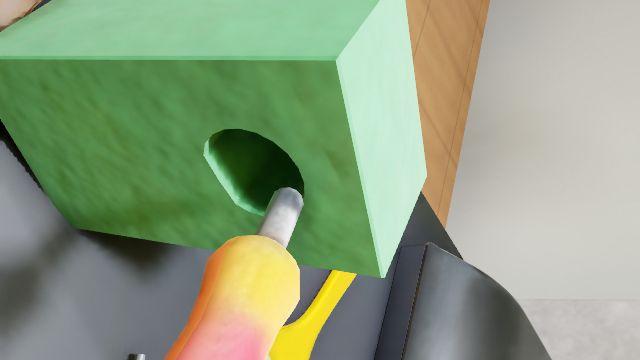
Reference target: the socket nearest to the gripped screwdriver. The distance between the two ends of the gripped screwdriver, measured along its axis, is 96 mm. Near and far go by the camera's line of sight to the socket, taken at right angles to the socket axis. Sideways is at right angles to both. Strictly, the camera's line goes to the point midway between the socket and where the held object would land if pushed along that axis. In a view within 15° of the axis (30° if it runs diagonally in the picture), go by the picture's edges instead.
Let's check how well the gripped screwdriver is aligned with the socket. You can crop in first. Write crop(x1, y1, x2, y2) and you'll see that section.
crop(140, 40, 460, 360)
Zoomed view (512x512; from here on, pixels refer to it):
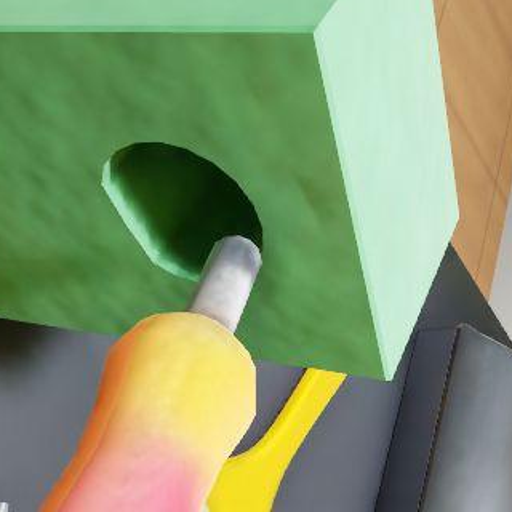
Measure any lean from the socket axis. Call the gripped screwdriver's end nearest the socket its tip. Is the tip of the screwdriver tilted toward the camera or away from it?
away
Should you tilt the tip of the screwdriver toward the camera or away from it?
toward
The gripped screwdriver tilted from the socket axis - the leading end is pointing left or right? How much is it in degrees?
Left, 6 deg
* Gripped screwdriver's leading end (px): (238, 252)
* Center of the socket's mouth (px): (180, 216)
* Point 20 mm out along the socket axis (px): (98, 326)
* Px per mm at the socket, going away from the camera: 5.1
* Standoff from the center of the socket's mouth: 3.1 mm
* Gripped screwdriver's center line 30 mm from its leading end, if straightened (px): (114, 446)
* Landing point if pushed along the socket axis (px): (249, 236)
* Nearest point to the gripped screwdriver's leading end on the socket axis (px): (168, 231)
